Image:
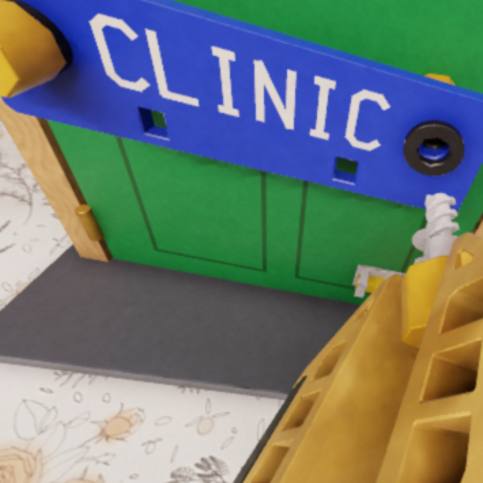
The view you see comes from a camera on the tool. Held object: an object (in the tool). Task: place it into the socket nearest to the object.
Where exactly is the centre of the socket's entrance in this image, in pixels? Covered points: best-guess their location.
[433, 152]
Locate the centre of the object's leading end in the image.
[439, 197]
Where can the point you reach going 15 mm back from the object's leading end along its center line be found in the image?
[443, 236]
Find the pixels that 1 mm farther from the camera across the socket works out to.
2.1
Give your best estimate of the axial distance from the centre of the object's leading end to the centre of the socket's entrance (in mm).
24
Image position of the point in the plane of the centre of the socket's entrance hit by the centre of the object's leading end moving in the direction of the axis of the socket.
[439, 157]
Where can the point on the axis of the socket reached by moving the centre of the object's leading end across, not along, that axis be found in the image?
[433, 192]
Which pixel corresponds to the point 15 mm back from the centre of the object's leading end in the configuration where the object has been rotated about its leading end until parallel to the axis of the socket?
[440, 230]
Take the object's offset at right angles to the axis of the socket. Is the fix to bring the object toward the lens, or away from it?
Toward the lens, 2 mm.
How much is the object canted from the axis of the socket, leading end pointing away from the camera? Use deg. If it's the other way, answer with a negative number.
-10
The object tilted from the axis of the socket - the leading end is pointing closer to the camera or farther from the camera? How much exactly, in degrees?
10° closer
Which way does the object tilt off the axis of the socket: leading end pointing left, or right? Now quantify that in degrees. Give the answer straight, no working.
4° left
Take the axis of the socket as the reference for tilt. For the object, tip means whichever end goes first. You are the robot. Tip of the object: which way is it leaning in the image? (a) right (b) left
b
